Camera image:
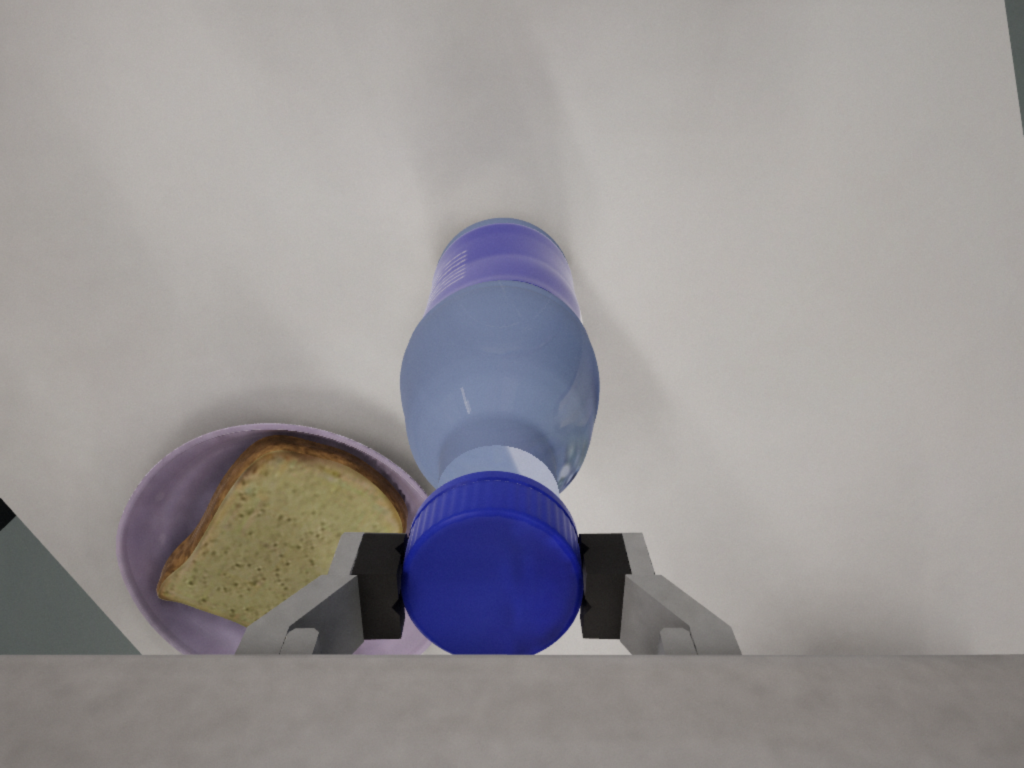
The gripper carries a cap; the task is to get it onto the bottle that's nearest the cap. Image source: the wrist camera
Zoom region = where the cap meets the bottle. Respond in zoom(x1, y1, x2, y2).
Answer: zoom(350, 340, 720, 710)
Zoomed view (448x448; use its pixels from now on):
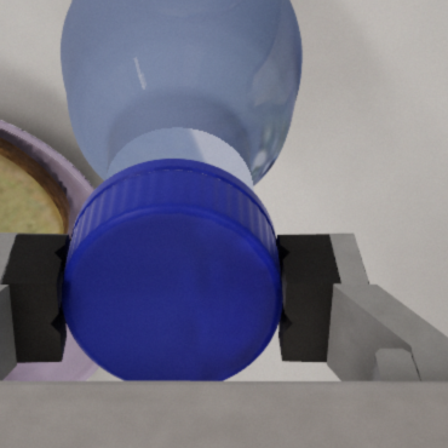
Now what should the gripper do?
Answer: Swing the cap's rear end 6° farther from the camera, pivoting on its leading end. Shift the cap 1.2 mm right and 6.6 mm farther from the camera. Then slide it straight on.
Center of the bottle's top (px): [180, 191]
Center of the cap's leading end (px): [174, 250]
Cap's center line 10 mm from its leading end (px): [172, 278]
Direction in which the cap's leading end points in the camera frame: [0.00, -0.32, 0.95]
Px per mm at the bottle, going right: 4.3
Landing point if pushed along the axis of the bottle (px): [175, 167]
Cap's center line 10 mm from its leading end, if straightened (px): [173, 283]
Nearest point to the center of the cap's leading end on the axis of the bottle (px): [179, 277]
